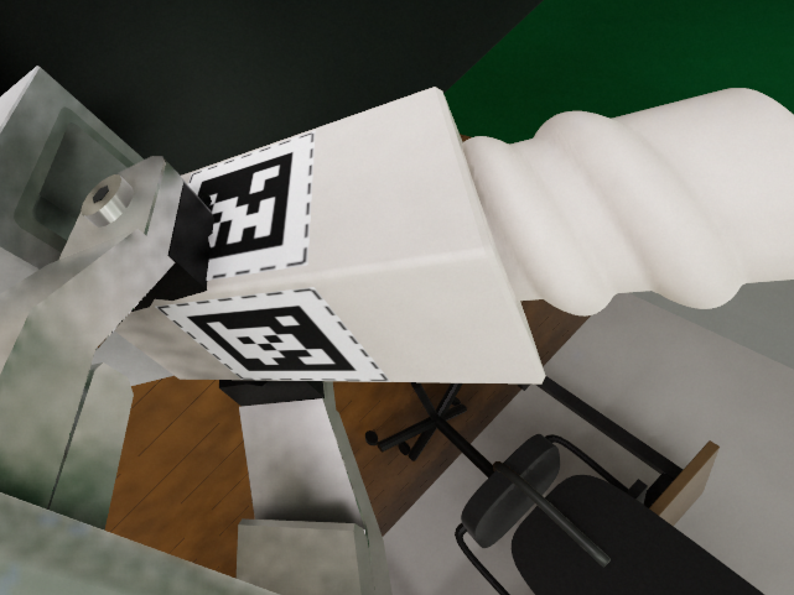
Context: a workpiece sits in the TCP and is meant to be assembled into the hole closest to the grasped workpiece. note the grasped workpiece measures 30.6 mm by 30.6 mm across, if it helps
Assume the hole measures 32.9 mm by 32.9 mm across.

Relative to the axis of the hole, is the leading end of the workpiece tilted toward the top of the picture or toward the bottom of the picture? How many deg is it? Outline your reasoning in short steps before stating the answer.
Leading end at [157, 281]
50 mm back along its center line: [394, 241]
If it were straight, that would be at [380, 194]
The difference has a component of 41.6 px toward the bottom of the picture
At about 6.37 px/mm, that's 41.6 / 6.37 = 6.5 mm
Its rear end leans asin(6.5 / 50) = 7° that way, so its leading end points toward the top of the picture
=> 7° up
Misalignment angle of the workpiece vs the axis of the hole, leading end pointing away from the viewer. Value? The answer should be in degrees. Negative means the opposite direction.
7
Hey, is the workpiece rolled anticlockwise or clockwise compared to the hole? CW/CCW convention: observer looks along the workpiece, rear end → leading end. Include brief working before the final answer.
Across its leading end, its midline runs from [134, 347] to [175, 228]
Matched to the hole, that would run from [139, 351] to [171, 224]
So it's rolled about 6° clockwise
=> clockwise
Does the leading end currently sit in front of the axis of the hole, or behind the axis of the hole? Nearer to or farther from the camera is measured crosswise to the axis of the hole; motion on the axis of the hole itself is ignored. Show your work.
Leading end at [157, 281], hole at [103, 200]
Gap along the axis ≈ 10.5 mm
Pushed straight in, it lands at [123, 294]
Its miss has a component of 19.6 px toward the viewer
Scale that way ≈ 2.75 px/mm
Offset = 19.6 / 2.75 = 7.1 mm
=> in front
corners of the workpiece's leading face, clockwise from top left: [137, 189], [208, 262], [178, 380], [81, 308]
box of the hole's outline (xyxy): [29, 119, 152, 286]
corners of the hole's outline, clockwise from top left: [70, 119], [152, 189], [138, 286], [29, 216]
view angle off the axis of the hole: 51°
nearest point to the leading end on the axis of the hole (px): [133, 183]
